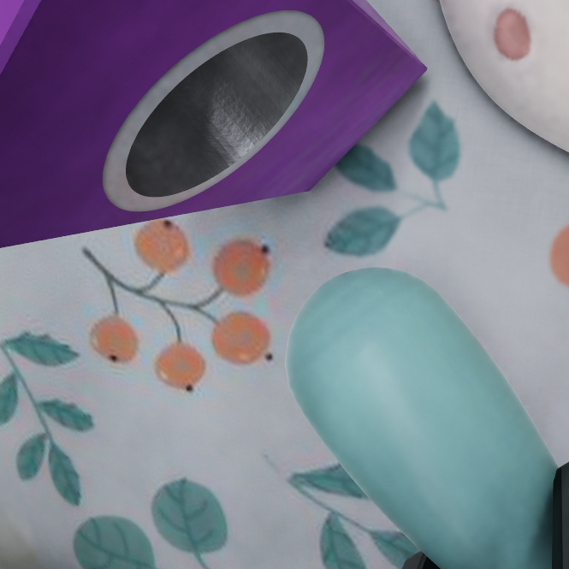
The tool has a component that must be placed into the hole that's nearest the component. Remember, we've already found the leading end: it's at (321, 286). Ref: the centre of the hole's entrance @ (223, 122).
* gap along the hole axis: 33.0 mm
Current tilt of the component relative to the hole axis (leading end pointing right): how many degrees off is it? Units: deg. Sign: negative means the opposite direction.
2.3
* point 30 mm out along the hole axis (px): (333, 250)
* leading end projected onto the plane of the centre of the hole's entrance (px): (212, 159)
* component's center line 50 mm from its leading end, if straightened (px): (495, 490)
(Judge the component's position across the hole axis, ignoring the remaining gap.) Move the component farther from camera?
No
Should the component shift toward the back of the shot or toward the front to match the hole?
Toward the front
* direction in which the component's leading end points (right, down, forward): [-0.61, -0.77, 0.19]
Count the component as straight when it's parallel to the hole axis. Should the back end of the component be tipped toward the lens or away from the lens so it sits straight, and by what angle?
Away from the lens, 7.6°
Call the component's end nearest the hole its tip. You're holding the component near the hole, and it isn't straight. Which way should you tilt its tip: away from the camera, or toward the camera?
toward
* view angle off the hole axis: 65.8°
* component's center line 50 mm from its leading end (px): (496, 511)
